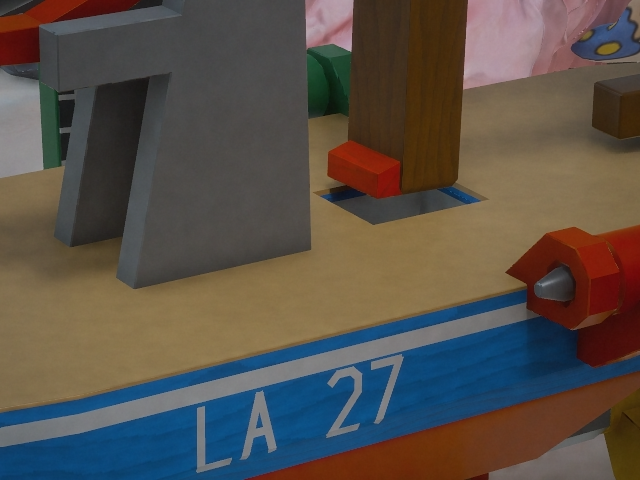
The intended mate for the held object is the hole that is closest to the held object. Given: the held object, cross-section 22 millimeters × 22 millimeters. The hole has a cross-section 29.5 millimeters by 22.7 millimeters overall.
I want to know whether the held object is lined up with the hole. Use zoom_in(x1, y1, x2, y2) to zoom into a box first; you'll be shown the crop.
zoom_in(220, 0, 540, 320)
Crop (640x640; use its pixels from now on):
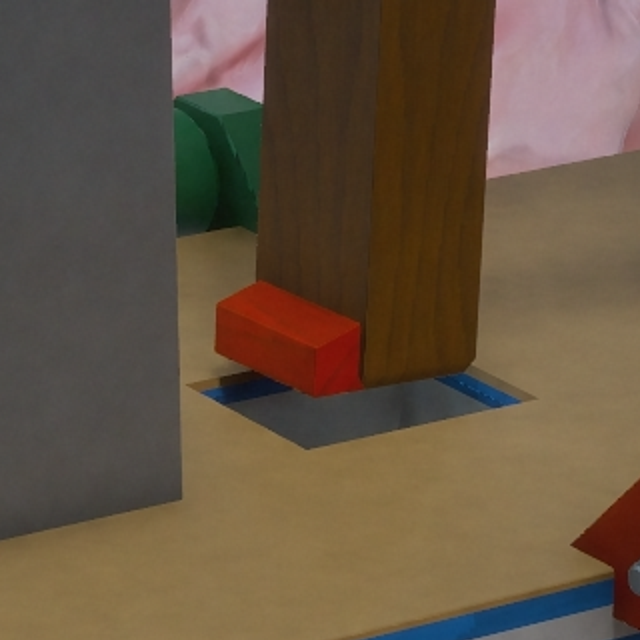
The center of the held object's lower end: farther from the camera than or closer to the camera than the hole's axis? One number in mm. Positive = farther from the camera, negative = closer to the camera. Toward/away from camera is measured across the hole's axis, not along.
2
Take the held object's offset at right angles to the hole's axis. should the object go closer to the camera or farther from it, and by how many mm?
closer to the camera, 2 mm
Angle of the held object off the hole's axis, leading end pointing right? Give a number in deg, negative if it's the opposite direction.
-1
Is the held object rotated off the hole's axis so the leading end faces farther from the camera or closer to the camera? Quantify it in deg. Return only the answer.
3° closer
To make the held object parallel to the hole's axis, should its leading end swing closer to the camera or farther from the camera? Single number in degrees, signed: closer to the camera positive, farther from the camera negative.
-3
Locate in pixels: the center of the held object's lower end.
(340, 363)
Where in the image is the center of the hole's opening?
(361, 391)
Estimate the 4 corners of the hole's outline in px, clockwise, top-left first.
(187, 384), (412, 337), (536, 398), (307, 449)
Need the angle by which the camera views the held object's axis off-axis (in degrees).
73
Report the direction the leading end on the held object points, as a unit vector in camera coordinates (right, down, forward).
[-0.04, 0.95, 0.31]
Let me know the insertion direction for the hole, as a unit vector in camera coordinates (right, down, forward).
[-0.01, 0.93, 0.36]
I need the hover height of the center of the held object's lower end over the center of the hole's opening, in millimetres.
3
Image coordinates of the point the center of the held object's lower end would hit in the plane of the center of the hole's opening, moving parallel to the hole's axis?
(340, 385)
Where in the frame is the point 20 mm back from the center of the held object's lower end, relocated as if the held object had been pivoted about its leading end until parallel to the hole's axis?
(345, 195)
